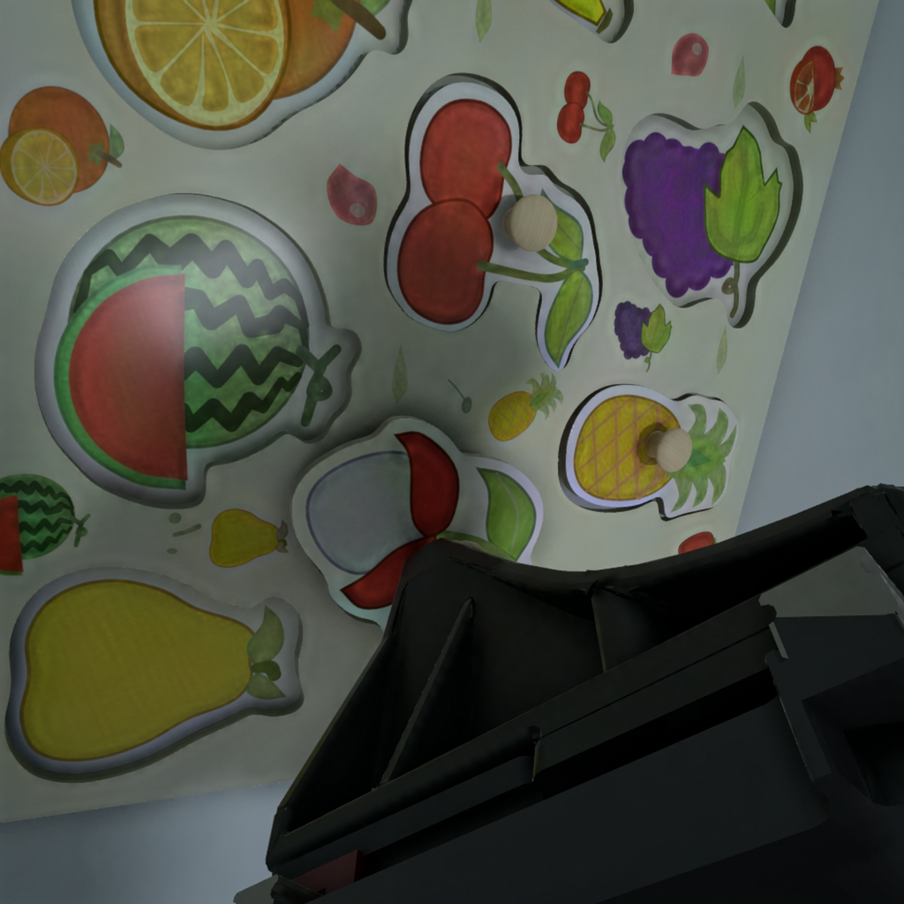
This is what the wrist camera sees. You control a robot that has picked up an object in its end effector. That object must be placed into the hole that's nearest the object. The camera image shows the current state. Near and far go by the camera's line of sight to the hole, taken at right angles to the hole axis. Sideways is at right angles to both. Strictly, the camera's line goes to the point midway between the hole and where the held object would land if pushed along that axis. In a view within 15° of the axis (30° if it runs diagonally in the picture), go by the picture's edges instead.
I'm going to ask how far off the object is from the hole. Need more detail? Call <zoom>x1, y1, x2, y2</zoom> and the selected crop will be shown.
<zoom>160, 320, 720, 880</zoom>
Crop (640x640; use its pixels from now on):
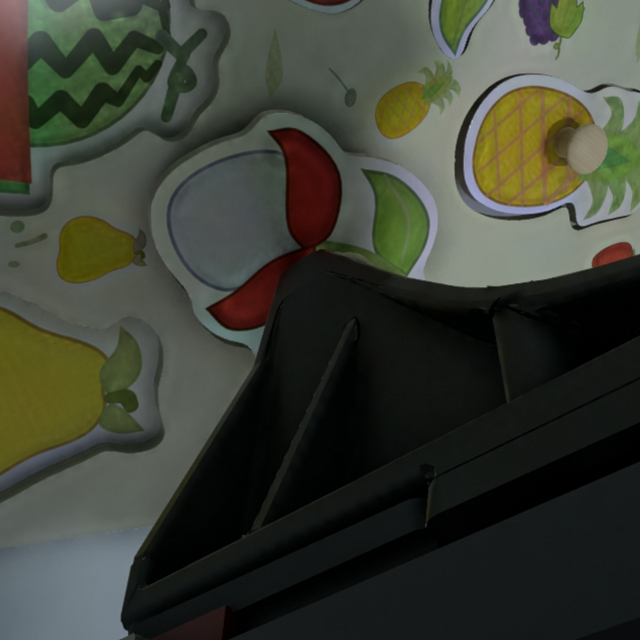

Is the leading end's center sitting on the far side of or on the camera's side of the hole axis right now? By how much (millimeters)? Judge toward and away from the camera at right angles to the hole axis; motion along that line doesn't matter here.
5.4 mm to the camera's side

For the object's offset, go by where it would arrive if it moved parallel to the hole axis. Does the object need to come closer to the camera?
No.

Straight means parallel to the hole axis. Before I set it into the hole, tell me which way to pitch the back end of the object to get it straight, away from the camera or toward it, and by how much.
Away from the camera by 6°

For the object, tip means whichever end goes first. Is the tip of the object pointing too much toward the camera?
No

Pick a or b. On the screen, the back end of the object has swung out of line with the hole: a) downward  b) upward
a

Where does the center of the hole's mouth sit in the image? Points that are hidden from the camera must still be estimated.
(314, 256)

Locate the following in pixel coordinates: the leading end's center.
(314, 250)

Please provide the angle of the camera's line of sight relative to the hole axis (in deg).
35

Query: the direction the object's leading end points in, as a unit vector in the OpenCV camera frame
[-0.35, -0.23, 0.91]

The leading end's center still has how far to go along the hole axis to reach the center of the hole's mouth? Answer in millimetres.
6.4 mm

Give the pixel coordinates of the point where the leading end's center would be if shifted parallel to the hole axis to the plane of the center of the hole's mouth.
(301, 241)
